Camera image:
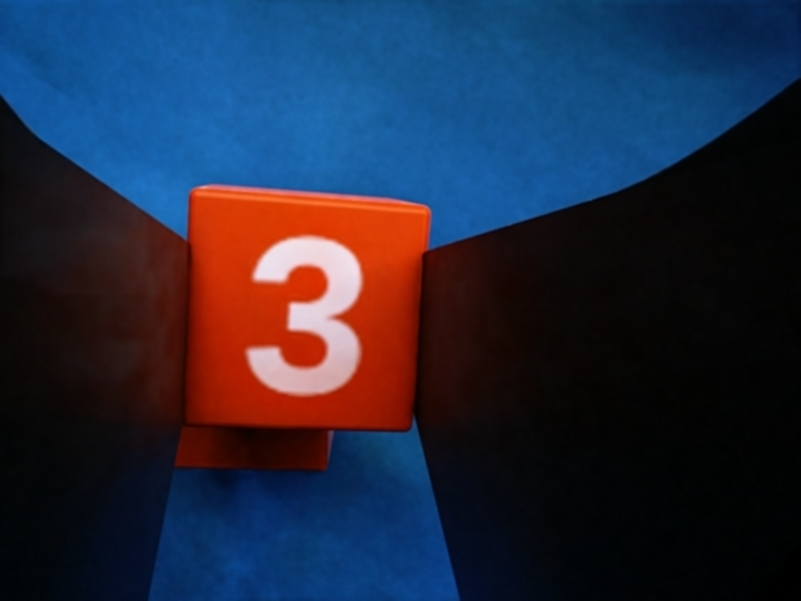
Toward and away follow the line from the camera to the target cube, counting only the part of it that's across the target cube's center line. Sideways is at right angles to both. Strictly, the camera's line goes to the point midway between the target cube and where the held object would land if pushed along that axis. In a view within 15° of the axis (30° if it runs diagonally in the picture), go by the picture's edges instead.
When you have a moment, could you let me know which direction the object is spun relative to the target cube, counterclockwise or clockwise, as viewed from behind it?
Clockwise
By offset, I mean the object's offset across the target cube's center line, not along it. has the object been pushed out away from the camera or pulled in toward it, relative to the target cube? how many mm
pulled in toward the camera, 22.2 mm
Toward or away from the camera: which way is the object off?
Toward the camera
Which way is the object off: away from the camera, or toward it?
toward
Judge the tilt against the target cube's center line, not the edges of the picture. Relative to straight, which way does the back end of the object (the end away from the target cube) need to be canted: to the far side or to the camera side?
Far side
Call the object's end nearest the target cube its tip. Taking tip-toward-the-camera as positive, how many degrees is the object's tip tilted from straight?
-7.2 degrees
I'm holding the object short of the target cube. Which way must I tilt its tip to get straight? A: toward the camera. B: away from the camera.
A
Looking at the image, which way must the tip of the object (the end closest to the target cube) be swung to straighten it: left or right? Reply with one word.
right
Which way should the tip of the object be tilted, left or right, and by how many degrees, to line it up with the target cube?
Right, 6.1 degrees
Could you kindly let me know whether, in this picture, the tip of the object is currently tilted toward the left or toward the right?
The tip is tilted toward the left.
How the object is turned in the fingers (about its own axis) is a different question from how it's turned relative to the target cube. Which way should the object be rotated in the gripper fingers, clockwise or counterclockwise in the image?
Counterclockwise
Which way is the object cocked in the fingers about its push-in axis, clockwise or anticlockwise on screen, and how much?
clockwise, 1.6°
